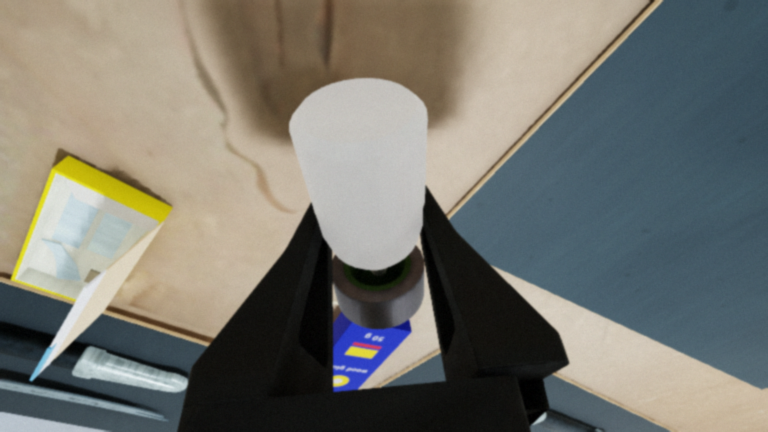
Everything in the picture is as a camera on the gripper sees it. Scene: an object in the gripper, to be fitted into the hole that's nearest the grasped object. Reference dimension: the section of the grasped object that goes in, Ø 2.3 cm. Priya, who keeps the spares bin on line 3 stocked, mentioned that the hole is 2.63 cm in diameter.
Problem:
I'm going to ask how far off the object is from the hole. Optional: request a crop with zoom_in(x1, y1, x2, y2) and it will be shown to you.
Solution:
zoom_in(170, 50, 500, 380)
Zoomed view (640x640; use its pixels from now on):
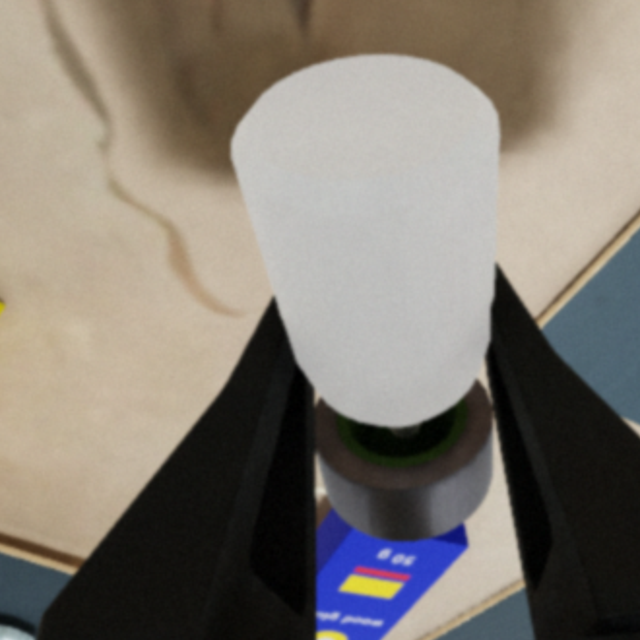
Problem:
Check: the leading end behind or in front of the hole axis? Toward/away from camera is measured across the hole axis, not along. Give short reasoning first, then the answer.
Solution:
Leading end at (405, 425), hole at (401, 413)
Gap along the axis ≈ 0.5 mm
Pushed straight in, it lands at (405, 426)
Its miss has a component of 13.2 px toward the viewer
Scale that way ≈ 3.17 px/mm
Offset = 13.2 / 3.17 = 4.2 mm
Answer: in front
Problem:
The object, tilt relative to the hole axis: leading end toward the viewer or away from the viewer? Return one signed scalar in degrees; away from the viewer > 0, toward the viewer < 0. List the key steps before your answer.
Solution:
If it were straight, the object would be seen about 41° from end-on
It's seen about 34° from end-on
Its tail end leans 41 - 34 = 7° toward the viewer, so its leading end points away from the viewer
Answer: 7
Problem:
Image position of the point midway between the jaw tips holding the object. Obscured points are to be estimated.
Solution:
(390, 286)
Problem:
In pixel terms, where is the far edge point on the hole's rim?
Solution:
(397, 375)
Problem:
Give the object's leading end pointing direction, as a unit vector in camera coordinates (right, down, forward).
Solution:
[0.06, 0.67, 0.74]
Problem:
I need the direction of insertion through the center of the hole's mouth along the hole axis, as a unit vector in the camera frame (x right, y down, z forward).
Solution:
[0.07, 0.76, 0.65]
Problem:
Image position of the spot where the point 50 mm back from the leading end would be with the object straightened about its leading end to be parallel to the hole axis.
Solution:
(384, 249)
